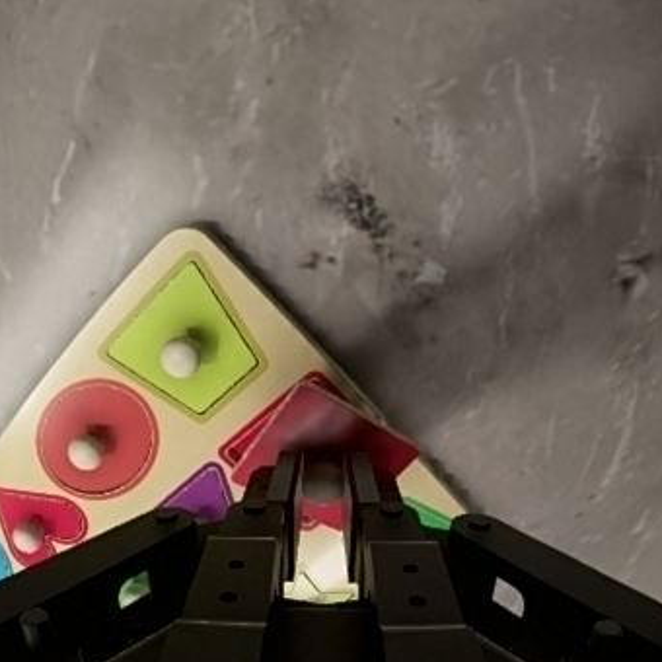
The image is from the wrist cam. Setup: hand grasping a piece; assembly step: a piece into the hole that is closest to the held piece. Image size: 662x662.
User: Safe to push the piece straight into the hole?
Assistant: No. Swing the piece's back end 9 degrees nearer to the camera, pivoting on its leading end. Turn it 15 degrees clockwise, as seen from its back end. Move the piece 4.3 mm to the left and 13.9 mm further from the camera. Then push it straight in.
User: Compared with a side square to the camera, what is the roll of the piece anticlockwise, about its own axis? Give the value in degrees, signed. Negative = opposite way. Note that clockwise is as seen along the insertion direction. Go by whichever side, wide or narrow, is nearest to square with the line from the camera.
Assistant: -33
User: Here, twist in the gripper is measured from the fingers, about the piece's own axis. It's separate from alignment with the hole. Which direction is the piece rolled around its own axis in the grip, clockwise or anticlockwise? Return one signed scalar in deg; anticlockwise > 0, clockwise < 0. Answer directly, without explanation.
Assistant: -32
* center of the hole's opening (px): [310, 458]
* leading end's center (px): [323, 459]
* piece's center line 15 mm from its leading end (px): [323, 494]
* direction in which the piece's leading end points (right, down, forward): [0.01, -0.61, 0.79]
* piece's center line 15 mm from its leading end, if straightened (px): [322, 487]
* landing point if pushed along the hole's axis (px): [324, 423]
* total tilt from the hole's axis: 9 degrees
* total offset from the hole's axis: 14.5 mm
